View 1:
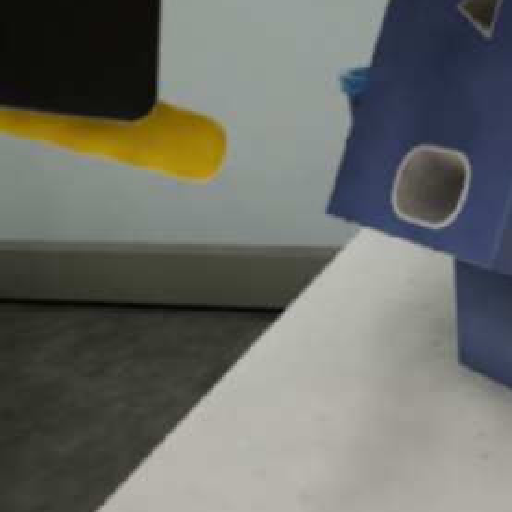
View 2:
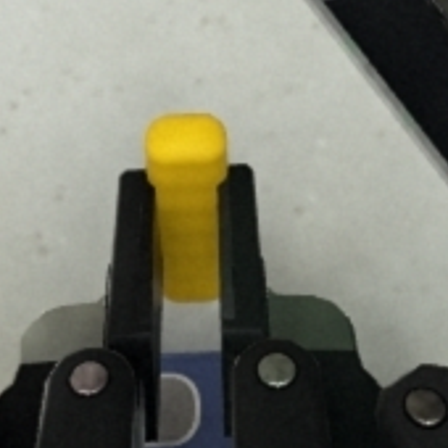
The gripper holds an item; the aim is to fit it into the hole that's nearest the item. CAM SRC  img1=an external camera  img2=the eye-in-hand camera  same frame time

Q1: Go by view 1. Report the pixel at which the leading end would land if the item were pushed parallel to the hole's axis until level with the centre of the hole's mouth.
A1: (387, 211)
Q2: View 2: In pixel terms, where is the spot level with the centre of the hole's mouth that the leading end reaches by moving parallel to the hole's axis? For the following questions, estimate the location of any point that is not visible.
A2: (197, 375)
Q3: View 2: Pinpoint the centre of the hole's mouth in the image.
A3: (153, 409)
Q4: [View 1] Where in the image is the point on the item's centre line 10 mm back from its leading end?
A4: (144, 132)
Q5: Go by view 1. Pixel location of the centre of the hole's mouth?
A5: (429, 185)
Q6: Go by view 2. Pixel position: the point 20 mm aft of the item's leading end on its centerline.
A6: (190, 222)
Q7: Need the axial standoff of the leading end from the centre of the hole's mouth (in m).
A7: 0.0348
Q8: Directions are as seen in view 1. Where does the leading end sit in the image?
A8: (214, 153)
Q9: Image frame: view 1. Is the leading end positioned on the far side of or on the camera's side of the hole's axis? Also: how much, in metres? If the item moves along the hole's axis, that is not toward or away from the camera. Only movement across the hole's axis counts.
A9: 0.0087 m to the far side
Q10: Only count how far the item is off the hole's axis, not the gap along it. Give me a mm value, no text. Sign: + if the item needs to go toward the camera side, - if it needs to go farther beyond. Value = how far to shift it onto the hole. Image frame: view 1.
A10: 8.7
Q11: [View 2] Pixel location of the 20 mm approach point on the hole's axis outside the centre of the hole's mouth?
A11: (148, 361)
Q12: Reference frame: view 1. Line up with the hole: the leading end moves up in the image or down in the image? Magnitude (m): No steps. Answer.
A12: 0.0071 m up
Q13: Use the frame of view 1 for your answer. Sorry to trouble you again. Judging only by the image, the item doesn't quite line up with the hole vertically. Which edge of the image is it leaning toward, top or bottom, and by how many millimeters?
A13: Bottom, 7.1 mm
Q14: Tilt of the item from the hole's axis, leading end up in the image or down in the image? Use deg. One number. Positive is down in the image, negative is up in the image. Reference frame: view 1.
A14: -2
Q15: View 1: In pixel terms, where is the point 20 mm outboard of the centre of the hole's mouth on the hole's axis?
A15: (341, 150)
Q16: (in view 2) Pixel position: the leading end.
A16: (193, 286)
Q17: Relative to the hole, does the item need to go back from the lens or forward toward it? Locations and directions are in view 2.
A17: Forward toward the lens, 5.8 mm.
